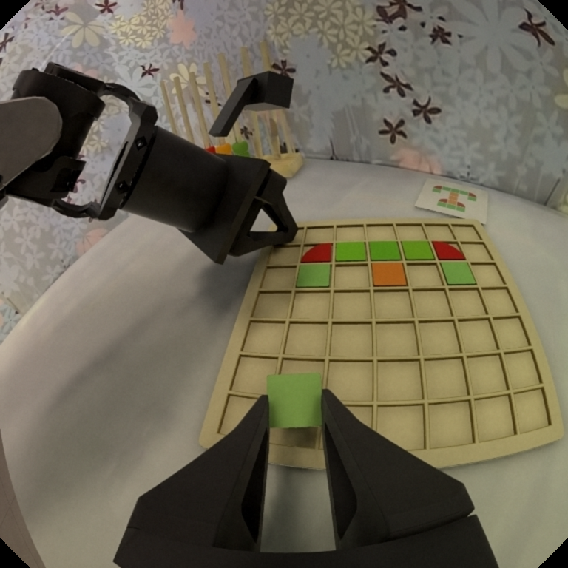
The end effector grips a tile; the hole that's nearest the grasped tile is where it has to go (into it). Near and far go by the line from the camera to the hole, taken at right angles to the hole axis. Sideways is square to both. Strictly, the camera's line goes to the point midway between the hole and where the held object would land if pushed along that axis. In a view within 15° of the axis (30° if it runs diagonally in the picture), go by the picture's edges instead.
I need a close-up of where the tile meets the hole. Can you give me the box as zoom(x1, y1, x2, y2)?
zoom(240, 340, 380, 480)
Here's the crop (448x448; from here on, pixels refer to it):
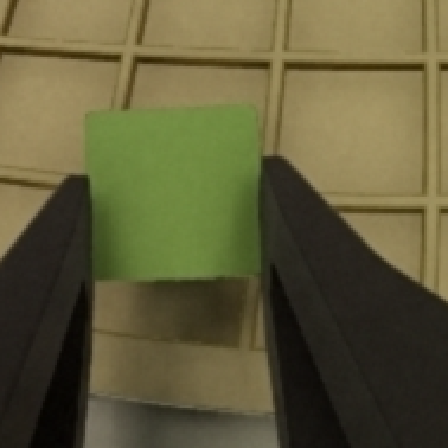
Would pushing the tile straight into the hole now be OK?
Not yet. Swing the tile's tail end 13° away from the camera, pivoting on its lower end. Twist it 9° clockwise, as seen from its tail end. Shift the tile 6.6 mm left and 0.8 mm toward the camera. Then push it straight in.
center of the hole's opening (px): [168, 266]
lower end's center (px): [174, 195]
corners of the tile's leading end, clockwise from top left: [88, 116], [256, 108], [266, 275], [88, 281]
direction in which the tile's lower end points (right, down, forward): [0.10, 0.54, 0.83]
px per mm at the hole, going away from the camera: 5.4
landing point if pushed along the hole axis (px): [199, 243]
